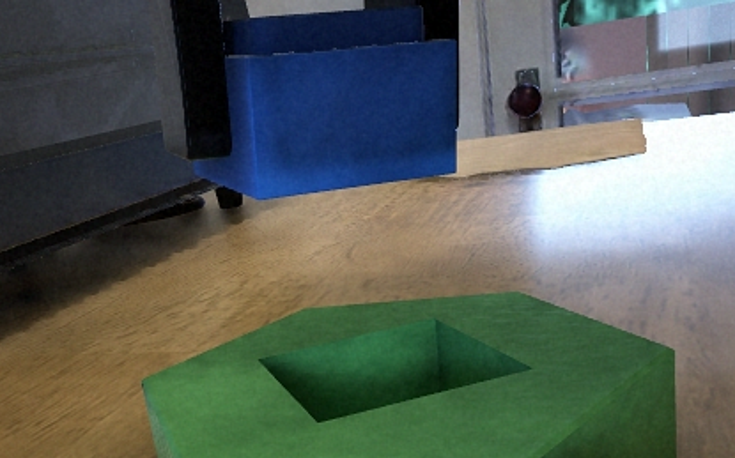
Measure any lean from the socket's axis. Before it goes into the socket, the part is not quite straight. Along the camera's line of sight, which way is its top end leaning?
Toward the camera
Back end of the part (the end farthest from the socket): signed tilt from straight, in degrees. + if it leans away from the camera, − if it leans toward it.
-1.5°
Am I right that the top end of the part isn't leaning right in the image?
No
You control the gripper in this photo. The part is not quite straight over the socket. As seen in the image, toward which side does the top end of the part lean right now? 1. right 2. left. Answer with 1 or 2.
1
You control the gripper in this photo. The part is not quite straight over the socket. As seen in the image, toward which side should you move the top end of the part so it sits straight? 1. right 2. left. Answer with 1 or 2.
2
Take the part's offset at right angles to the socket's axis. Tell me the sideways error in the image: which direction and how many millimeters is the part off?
Left, 7 mm
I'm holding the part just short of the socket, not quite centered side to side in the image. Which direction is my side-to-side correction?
Rightward.
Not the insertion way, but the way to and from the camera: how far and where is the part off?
11 mm too far from the camera
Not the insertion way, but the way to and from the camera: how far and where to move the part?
11 mm closer to the camera
